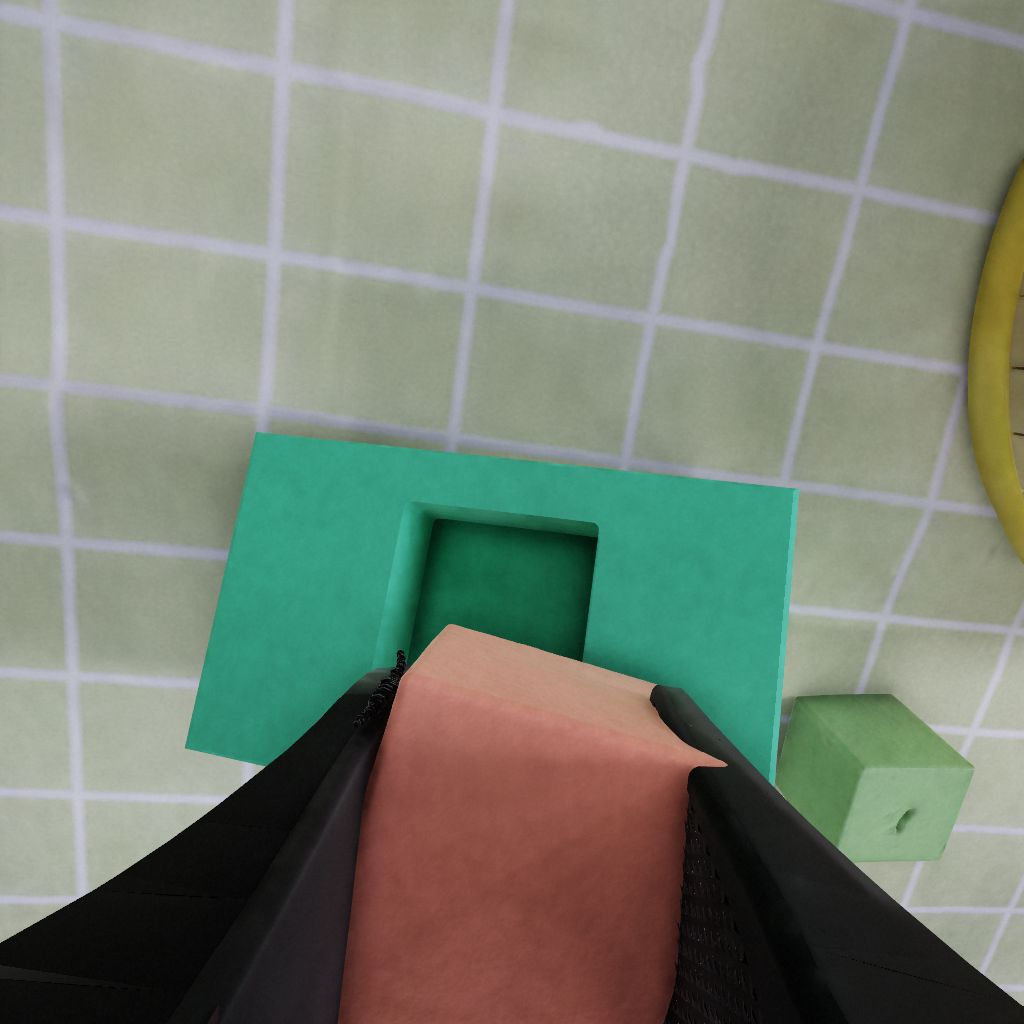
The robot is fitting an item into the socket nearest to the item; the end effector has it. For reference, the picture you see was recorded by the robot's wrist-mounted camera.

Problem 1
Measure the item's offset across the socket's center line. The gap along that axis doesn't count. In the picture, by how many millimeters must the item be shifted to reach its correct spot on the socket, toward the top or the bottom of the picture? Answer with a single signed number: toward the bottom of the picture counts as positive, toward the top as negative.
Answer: -23 mm

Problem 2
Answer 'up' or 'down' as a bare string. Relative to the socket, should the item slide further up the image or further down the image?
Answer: up

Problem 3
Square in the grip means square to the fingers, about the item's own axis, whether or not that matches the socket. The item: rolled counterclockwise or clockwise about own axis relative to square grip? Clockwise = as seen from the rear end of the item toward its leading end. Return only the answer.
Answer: Clockwise

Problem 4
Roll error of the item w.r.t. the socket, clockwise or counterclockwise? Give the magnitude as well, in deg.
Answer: Clockwise, 8 deg

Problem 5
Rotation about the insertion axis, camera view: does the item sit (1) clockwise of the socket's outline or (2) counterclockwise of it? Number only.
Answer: 1

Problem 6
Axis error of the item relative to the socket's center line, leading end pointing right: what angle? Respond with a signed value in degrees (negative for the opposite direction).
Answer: -9

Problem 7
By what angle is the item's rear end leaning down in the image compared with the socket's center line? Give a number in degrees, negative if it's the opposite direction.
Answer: 9

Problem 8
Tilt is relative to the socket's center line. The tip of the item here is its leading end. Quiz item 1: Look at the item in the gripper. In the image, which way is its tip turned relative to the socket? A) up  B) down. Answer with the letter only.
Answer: A

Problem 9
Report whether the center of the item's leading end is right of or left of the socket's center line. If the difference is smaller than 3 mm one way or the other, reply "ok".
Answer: Right

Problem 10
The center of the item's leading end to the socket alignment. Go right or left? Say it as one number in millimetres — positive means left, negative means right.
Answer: 9

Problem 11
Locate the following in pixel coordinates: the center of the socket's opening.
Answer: [482, 614]

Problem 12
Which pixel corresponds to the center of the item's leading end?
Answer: [521, 766]

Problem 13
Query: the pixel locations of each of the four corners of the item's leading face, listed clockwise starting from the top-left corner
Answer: [444, 620], [665, 686], [600, 915], [378, 845]

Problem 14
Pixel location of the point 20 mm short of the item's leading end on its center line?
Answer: [519, 828]

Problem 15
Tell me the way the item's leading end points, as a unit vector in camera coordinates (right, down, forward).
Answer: [0.03, 0.03, 1.00]

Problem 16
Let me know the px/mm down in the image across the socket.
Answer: 5.8

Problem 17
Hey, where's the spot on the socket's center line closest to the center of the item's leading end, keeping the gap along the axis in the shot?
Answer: [468, 613]

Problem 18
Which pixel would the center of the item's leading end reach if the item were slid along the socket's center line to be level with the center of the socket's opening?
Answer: [531, 754]
